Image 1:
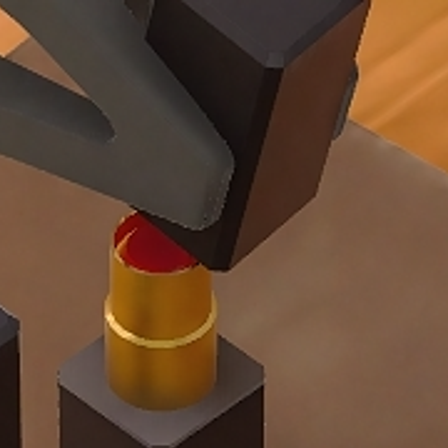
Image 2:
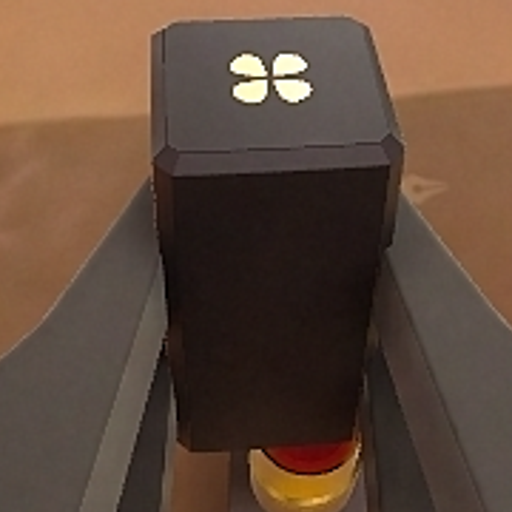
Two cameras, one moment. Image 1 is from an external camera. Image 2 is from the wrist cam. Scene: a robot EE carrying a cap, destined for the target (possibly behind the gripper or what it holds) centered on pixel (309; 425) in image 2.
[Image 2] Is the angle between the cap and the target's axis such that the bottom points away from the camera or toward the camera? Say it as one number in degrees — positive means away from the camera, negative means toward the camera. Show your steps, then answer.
If it were straight, the cap would be seen about 22° from end-on
It's seen about 35° from end-on
Its top leans 35 - 22 = 13° away from the camera, so its bottom points toward the camera
=> -13
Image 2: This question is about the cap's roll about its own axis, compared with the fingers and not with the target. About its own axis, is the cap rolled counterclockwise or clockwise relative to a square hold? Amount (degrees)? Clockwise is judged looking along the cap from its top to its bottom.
counterclockwise, 5 degrees
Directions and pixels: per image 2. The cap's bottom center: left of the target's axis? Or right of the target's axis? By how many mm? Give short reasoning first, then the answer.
Bottom at [263, 373], target at [309, 425]
Gap along the axis ≈ 8.5 mm
Pushed straight on, it lands at [263, 398]
Its miss has a component of 47.1 px left
Scale that way ≈ 8.27 px/mm
Offset = 47.1 / 8.27 = 5.7 mm
=> left, 5.7 mm
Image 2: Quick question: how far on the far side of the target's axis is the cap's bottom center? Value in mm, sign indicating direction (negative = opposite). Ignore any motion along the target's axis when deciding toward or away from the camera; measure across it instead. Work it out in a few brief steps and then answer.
Image 2: bottom at [263, 373], target at [309, 425]
Image 1: bottom at [211, 184], target at [160, 240]
Let g be the gap along the axis, d the offset away from image 2's camera, and s the offset to the right in image 2
s ≈ -5.7 mm
In image 2 it looks 5.5 mm out along the axis: 0.32 g + 0.94 d + 0.07 s = 5.5
In image 1 it looks 7.0 mm out along the axis: 0.72 g - 0.52 d - 0.45 s = 7.0
Solving: g = 8.6 mm, d = 3.4 mm
=> 3.4
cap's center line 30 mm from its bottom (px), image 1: [249, 41]
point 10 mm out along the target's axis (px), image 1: [160, 183]
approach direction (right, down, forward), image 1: [0.02, 0.69, 0.72]
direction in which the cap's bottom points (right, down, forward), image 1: [-0.13, 0.55, 0.82]
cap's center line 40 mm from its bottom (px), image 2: [269, 112]
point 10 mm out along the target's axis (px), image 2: [312, 398]
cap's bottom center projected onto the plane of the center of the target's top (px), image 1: [211, 233]
